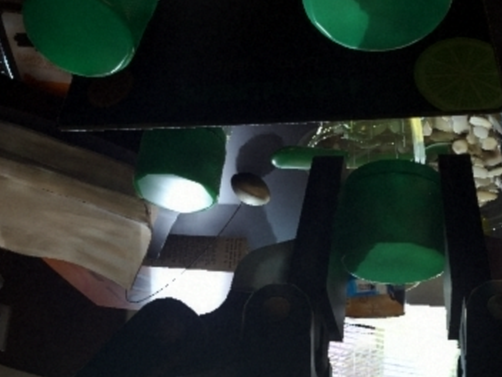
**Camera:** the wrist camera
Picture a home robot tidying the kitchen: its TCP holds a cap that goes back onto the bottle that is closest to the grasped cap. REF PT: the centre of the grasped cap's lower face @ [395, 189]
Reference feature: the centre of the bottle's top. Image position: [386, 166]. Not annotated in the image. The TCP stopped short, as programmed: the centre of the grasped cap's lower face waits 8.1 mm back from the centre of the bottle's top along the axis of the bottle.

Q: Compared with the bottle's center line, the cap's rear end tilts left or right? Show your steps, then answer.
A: Leading end at [395, 189]
10 mm back along its center line: [395, 226]
If it were straight, that would be at [399, 227]
The difference has a component of 3.9 px left
At about 4.43 px/mm, that's 3.9 / 4.43 = 0.9 mm
Its rear end leans asin(0.9 / 10) = 5° that way, so its leading end points right
Answer: Left
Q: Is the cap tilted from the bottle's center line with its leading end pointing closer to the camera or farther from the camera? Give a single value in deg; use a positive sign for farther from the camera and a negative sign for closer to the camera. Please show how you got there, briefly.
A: If it were straight, the cap would be seen about 61° from end-on
It's seen about 56° from end-on
Its rear end leans 61 - 56 = 5° closer to the camera, so its leading end points farther from the camera
Answer: 5
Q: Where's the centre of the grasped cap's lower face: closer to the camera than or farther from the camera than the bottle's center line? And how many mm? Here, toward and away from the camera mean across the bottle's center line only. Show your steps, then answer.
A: Leading end at [395, 189], bottle at [386, 166]
Gap along the axis ≈ 8.1 mm
Pushed straight on, it lands at [393, 160]
Its miss has a component of 5.3 px closer to the camera
Scale that way ≈ 2.12 px/mm
Offset = 5.3 / 2.12 = 2.5 mm
Answer: 2.5 mm closer
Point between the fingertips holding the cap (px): [394, 184]
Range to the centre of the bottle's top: 12.1 cm
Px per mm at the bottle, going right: 4.0
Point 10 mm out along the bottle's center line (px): [389, 201]
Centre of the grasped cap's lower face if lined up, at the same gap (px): [388, 195]
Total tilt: 7°
